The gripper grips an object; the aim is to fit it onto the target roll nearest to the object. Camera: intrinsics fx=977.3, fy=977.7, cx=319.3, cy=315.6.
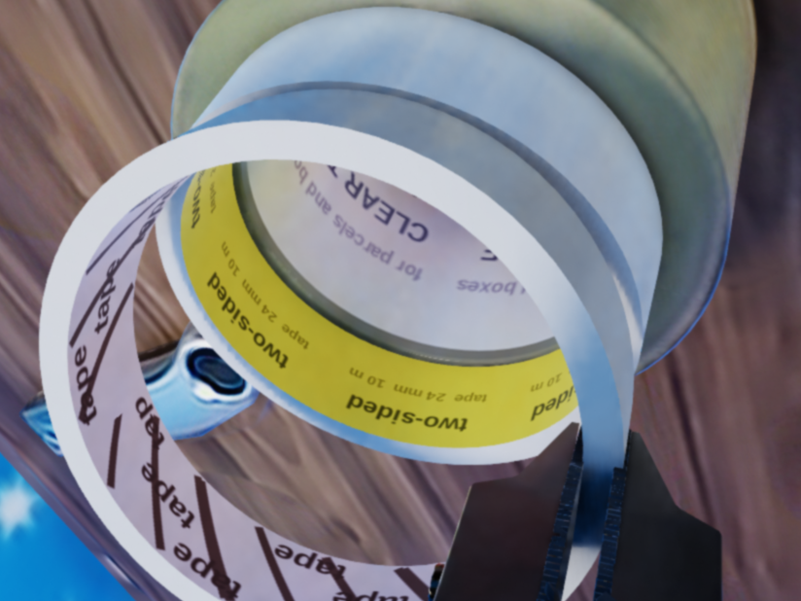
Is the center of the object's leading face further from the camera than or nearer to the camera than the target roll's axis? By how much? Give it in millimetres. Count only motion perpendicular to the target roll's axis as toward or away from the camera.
1 mm nearer
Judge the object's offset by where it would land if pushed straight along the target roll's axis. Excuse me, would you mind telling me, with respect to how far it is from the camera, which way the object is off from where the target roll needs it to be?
Too near the camera
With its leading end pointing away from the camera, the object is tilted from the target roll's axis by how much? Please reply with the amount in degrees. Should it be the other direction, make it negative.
+20.4
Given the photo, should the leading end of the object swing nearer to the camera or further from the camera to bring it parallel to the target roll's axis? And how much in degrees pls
20.4 degrees nearer
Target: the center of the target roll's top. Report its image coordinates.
(380, 302)
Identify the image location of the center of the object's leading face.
(347, 364)
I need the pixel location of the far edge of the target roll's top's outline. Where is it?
(319, 429)
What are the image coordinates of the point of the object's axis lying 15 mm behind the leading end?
(318, 404)
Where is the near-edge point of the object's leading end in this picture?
(474, 126)
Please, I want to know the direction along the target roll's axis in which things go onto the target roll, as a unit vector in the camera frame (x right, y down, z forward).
[0.36, -0.68, 0.63]
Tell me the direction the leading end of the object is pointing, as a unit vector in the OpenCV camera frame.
[0.34, -0.39, 0.86]
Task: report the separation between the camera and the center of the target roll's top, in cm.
18.4 cm
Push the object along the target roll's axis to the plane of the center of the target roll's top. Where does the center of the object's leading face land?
(379, 297)
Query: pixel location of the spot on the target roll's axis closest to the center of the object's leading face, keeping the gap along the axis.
(348, 369)
